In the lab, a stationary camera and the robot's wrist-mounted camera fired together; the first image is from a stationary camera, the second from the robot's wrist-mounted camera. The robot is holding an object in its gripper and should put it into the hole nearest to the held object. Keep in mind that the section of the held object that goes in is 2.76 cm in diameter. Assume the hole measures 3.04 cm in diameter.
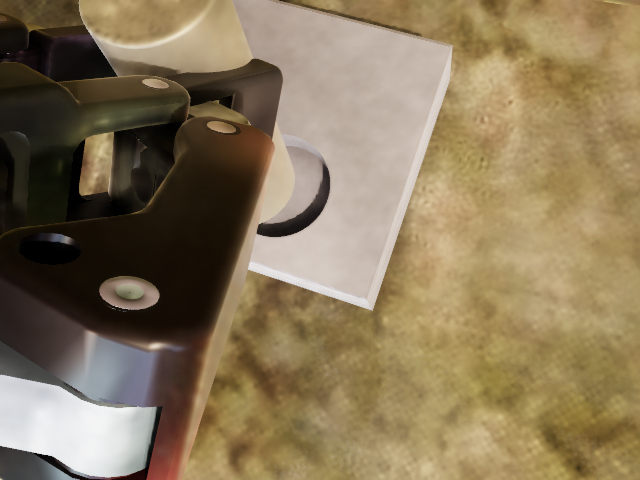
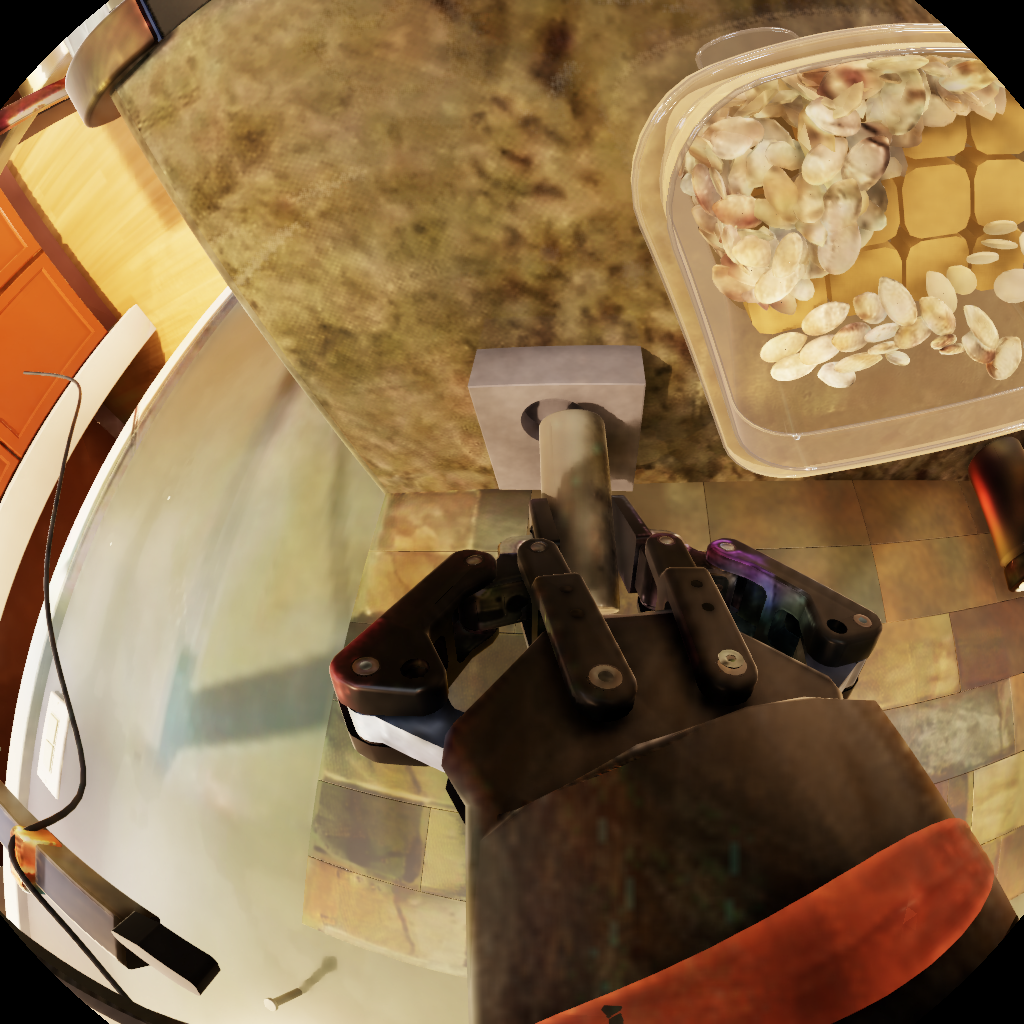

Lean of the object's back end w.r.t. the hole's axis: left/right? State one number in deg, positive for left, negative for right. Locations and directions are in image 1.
+1

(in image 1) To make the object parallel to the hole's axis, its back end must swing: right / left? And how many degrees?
1° right

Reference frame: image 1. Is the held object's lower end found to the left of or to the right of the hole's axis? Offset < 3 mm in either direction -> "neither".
left

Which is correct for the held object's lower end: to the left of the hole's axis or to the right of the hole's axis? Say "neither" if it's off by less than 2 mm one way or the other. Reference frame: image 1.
left

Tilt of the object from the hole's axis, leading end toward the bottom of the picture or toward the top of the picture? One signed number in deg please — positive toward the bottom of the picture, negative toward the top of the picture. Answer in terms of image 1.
+12

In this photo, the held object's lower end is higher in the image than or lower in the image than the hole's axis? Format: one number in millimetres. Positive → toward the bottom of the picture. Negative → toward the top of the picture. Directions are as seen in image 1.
+0.5

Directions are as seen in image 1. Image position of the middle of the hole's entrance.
(276, 184)

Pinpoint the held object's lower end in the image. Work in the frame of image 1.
(246, 183)

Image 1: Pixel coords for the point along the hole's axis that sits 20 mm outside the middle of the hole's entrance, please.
(262, 163)

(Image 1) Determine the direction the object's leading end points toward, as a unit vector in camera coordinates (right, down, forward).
[0.15, 0.40, 0.90]

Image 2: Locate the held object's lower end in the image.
(571, 425)

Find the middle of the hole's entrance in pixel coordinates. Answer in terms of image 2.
(555, 422)

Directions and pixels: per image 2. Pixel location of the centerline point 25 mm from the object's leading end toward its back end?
(575, 479)

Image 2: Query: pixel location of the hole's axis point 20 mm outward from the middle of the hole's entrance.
(553, 459)

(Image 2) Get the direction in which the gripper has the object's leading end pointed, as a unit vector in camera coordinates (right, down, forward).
[-0.01, -0.94, 0.34]

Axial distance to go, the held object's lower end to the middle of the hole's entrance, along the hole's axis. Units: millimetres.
4.3 mm

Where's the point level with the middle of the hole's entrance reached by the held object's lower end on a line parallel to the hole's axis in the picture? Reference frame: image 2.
(571, 418)

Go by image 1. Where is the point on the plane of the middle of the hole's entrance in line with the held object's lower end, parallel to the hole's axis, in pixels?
(250, 187)
